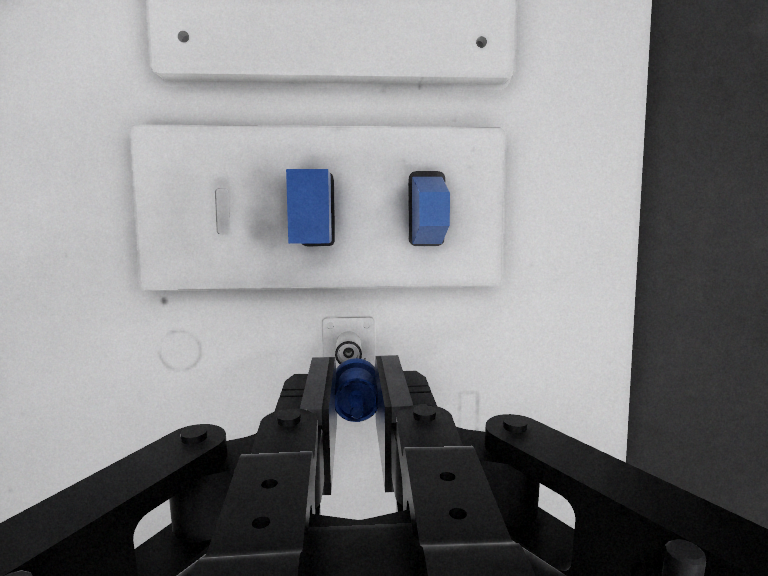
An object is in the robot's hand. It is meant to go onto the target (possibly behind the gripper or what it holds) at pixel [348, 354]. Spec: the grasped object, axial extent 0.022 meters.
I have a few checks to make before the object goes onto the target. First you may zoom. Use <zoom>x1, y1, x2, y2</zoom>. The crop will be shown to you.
<zoom>300, 300, 420, 420</zoom>
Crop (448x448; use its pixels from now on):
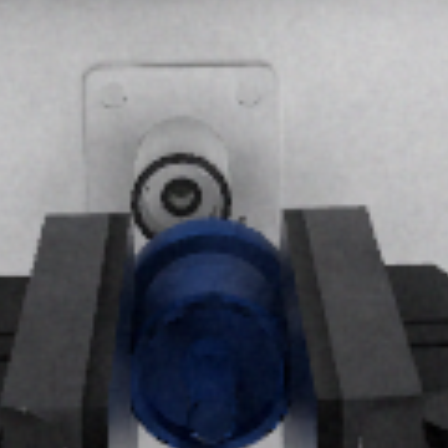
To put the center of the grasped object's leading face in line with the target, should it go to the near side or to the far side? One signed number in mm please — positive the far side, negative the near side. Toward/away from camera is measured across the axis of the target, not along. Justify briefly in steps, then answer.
Leading end at (208, 297), target at (181, 203)
Gap along the axis ≈ 3.4 mm
Pushed straight on, it lands at (208, 285)
Its miss has a component of 82.4 px to the far side
Scale that way ≈ 11.62 px/mm
Offset = 82.4 / 11.62 = 7.1 mm
Answer: -7.1
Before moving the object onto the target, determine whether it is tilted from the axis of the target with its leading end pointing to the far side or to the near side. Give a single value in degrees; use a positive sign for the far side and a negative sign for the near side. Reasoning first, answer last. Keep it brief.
If it were straight, the object would be seen about 17° from end-on
It's seen about 23° from end-on
Its tail end leans 23 - 17 = 6° to the far side, so its leading end points to the near side
Answer: -6
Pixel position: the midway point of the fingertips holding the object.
(209, 362)
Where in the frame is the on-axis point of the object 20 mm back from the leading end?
(210, 406)
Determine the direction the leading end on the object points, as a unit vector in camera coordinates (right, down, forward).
[-0.06, -0.22, 0.97]
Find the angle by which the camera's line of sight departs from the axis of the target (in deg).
14°
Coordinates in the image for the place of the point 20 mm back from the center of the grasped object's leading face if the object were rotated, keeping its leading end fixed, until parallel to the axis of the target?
(211, 380)
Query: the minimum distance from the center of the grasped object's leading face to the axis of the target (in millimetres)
7.4 mm
